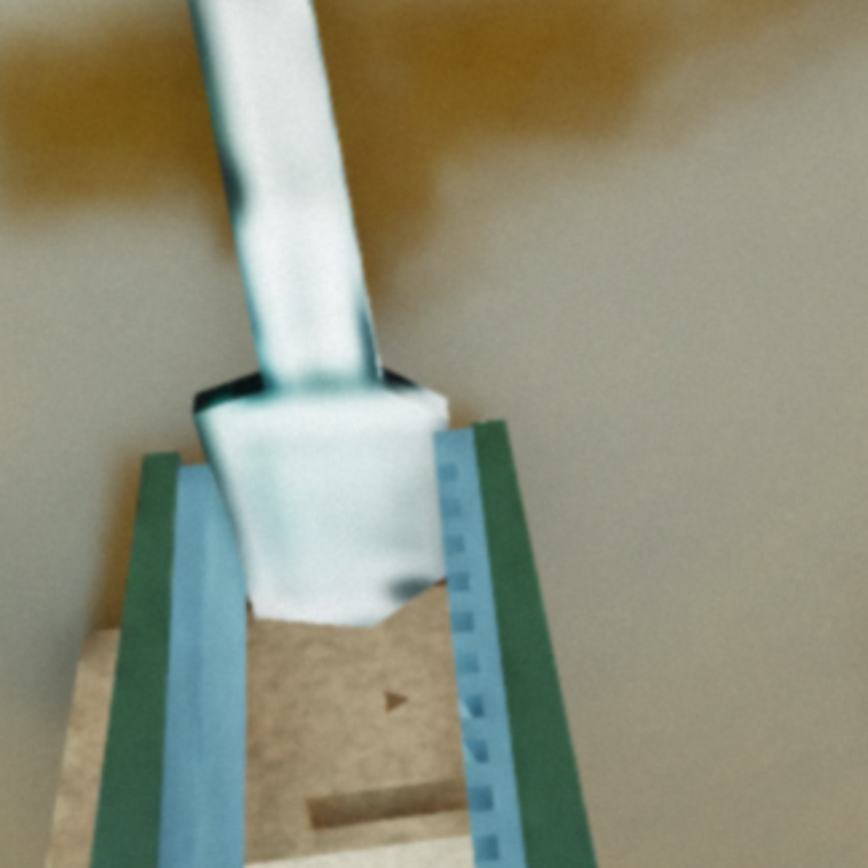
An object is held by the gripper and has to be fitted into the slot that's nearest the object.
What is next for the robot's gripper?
Tilt the object's tail end 8° further from the camera, pivoting on its leading end. Turn it 3° anticlockwise, as seen from its tail end. Shift the object 1.5 mm to the right and 2.8 mm nearer to the camera. Then push it straight in.

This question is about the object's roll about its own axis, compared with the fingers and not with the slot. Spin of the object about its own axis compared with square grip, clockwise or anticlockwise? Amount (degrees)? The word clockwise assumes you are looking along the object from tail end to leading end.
1° clockwise

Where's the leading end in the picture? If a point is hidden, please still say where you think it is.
(357, 618)

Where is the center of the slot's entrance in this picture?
(402, 801)

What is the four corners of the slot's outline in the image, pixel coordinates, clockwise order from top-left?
(305, 798), (497, 773), (502, 804), (305, 831)

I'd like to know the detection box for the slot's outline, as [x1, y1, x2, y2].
[305, 773, 502, 831]

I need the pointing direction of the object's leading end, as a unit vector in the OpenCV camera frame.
[0.08, 0.71, 0.70]

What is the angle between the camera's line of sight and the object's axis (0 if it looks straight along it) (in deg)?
36

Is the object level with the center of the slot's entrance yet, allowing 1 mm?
No

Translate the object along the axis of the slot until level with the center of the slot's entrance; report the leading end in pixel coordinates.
(388, 786)
